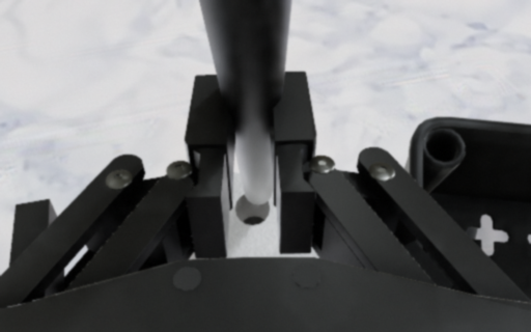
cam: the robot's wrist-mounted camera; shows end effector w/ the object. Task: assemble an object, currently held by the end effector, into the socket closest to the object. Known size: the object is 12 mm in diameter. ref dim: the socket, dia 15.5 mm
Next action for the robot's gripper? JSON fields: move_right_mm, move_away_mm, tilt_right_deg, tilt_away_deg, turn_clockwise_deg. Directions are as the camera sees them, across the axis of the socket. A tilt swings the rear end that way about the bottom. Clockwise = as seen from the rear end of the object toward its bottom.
{"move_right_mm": -3.0, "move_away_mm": -2.9, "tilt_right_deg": 0, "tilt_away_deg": 12, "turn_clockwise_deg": 0}
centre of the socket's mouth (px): [252, 208]
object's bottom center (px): [258, 191]
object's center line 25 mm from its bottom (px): [257, 181]
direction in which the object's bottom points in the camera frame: [0.00, 0.20, 0.98]
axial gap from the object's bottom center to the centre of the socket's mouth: 14.0 mm
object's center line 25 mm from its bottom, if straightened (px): [257, 168]
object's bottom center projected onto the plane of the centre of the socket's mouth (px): [258, 201]
